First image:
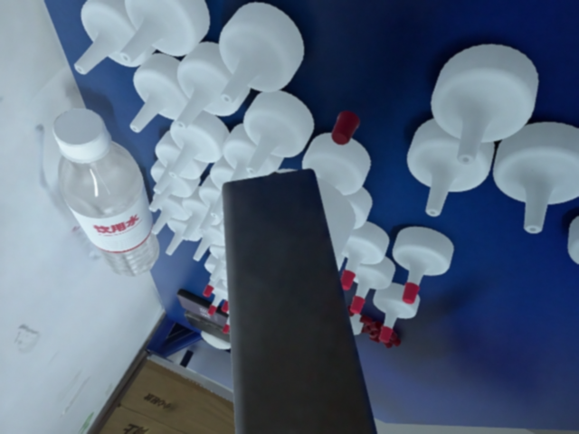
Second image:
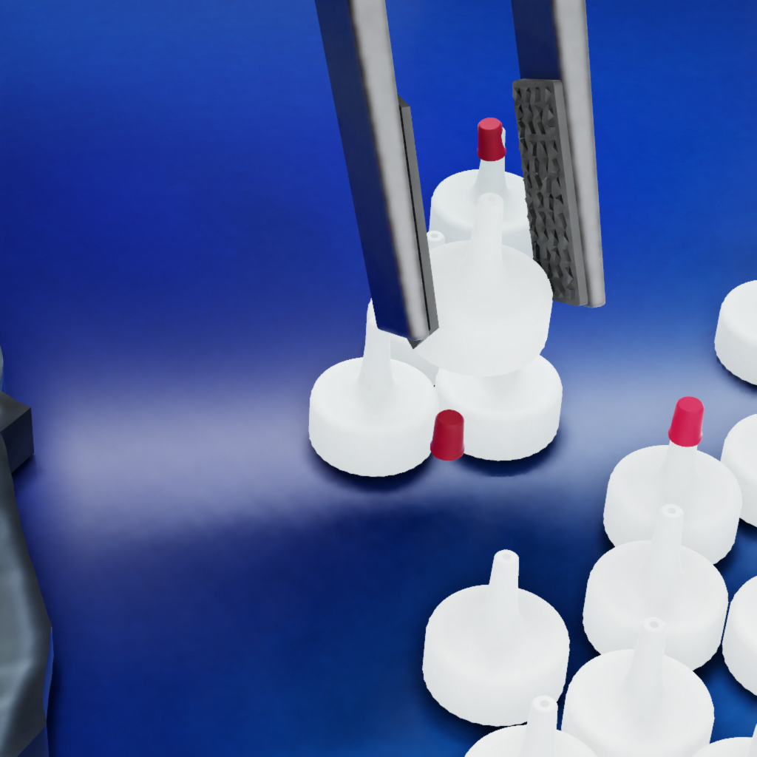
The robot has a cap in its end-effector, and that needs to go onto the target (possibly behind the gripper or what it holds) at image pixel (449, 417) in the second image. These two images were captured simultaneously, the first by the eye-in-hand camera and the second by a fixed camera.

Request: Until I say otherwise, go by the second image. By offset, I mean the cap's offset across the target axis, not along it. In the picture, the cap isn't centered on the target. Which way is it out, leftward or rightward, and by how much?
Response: Rightward, 4 mm

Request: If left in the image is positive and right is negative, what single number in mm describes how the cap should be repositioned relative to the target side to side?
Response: +4 mm
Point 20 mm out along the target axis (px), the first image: (319,181)
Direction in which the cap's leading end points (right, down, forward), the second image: [-0.07, 0.74, 0.67]
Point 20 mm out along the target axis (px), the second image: (455,351)
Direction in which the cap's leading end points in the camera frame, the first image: [0.44, -0.78, 0.45]
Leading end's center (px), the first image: (309,203)
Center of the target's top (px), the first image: (339,139)

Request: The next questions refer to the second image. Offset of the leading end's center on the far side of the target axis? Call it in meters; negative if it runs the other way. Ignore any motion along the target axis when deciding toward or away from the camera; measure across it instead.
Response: +0.001

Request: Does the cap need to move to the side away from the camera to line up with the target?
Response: No
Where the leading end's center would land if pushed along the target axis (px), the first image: (336,145)

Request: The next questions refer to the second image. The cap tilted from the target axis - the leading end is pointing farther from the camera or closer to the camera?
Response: Farther

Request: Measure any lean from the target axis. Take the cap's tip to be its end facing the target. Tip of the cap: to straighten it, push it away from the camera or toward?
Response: Toward
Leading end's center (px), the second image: (474,328)
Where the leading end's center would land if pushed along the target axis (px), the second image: (466,417)

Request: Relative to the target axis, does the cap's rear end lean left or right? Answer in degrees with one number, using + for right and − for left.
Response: +1

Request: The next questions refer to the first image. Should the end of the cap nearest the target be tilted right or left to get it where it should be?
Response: left

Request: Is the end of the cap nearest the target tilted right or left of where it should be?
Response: right
